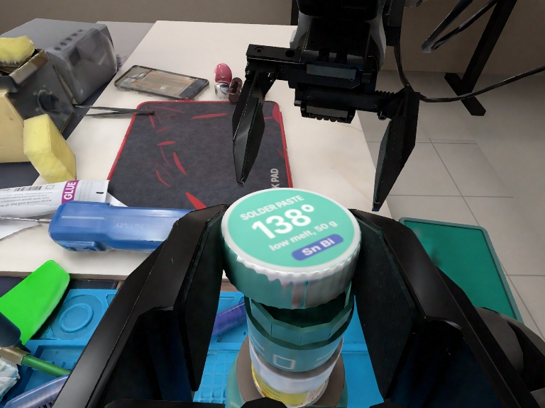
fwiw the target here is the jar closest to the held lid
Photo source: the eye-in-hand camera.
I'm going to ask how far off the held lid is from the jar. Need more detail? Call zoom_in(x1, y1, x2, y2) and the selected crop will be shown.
zoom_in(170, 138, 440, 408)
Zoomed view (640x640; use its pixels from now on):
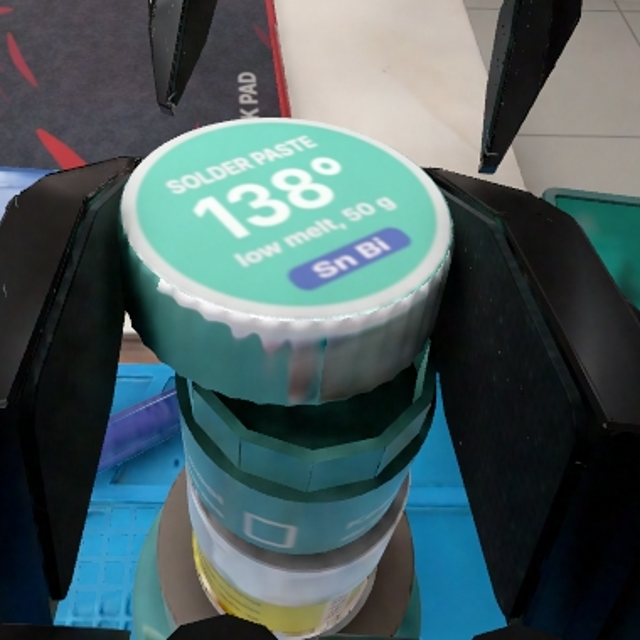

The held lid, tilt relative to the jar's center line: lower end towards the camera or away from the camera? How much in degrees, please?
towards, 12°

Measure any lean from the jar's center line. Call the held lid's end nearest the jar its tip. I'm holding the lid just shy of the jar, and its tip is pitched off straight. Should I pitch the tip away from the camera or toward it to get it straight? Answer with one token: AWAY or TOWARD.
AWAY

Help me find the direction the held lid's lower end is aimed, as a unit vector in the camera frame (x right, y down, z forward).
[-0.04, 0.83, 0.56]

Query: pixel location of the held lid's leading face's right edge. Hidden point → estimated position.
(437,300)

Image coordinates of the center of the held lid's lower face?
(279,279)

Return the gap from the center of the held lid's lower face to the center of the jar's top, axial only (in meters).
0.0066 m

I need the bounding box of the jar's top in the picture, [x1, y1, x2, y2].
[181, 231, 441, 463]

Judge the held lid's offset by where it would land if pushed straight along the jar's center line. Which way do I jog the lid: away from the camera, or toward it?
toward

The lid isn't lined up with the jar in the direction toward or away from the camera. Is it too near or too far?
Too far

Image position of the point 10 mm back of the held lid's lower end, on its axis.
(284,215)

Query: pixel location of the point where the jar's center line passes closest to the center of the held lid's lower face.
(316,304)

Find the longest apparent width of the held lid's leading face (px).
316 px

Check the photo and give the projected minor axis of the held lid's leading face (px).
219 px
